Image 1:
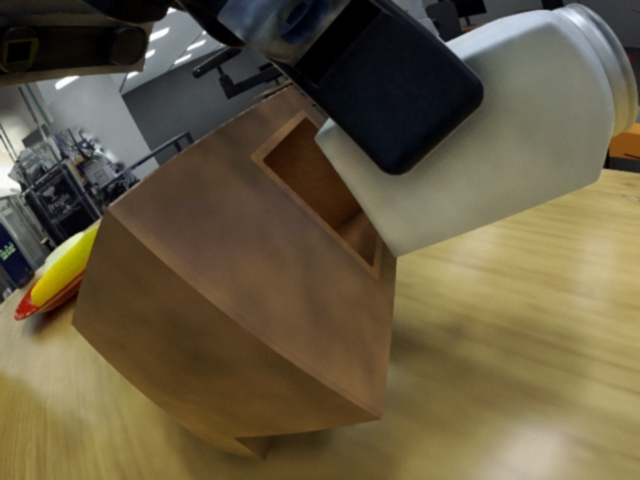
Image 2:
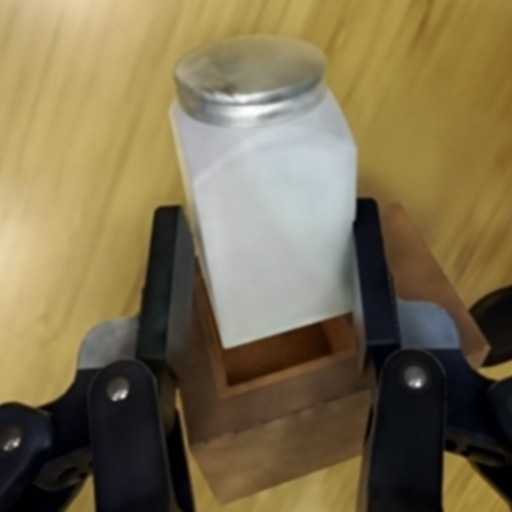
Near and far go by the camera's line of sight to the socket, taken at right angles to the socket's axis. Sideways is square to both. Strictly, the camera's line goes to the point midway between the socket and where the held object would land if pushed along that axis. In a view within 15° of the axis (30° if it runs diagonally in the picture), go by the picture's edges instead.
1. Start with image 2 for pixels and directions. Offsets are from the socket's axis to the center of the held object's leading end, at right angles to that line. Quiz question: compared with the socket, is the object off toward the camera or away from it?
Away from it
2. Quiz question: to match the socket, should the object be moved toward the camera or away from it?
Toward it
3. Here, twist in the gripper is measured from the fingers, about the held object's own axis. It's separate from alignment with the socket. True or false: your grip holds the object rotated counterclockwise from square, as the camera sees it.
True
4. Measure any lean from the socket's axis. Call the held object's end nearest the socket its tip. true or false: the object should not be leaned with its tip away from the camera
false
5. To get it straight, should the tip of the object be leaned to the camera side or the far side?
Lean it 11° to the far side.
